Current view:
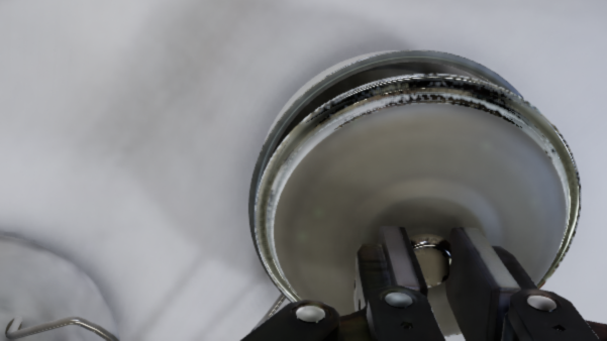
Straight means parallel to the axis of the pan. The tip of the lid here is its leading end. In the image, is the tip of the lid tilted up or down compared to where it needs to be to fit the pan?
up

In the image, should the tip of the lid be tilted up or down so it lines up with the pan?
down

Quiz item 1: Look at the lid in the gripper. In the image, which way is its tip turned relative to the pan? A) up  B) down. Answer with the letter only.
A

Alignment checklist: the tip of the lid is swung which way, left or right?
right

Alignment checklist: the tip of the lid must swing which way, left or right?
left

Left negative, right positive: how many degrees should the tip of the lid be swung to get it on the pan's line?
-7°
